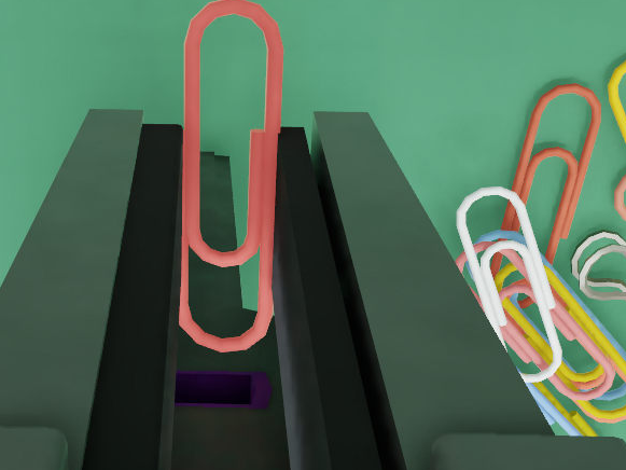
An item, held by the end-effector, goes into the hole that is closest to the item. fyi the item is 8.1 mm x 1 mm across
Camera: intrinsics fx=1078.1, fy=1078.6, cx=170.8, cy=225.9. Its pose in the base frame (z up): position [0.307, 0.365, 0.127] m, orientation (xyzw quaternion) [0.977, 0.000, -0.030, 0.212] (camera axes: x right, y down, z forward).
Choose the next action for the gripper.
Swing the item's back end 6 deg nearer to the camera, pivoting on its leading end. Twist it 12 deg anticlockwise, as seen from its back end. Shift the item 2.9 mm to the left. Then guide it straight in.
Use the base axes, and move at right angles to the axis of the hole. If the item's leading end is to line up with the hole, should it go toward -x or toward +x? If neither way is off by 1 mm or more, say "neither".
-x
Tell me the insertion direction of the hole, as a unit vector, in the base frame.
[0.00, -1.00, 0.00]
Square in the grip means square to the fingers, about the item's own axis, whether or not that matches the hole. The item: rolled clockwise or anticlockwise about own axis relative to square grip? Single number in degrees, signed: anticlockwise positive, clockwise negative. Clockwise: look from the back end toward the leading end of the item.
-13
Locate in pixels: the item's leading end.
(221, 352)
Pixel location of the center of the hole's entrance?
(185, 387)
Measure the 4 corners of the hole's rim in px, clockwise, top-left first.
(118, 372), (256, 375), (256, 404), (112, 401)
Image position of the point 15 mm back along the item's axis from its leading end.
(225, 169)
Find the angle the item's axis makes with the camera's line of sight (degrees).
64
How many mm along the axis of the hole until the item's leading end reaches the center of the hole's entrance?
3.4 mm
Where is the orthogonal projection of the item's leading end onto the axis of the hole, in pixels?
(185, 351)
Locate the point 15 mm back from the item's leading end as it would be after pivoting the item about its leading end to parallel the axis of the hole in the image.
(223, 175)
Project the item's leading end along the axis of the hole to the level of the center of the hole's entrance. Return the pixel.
(221, 388)
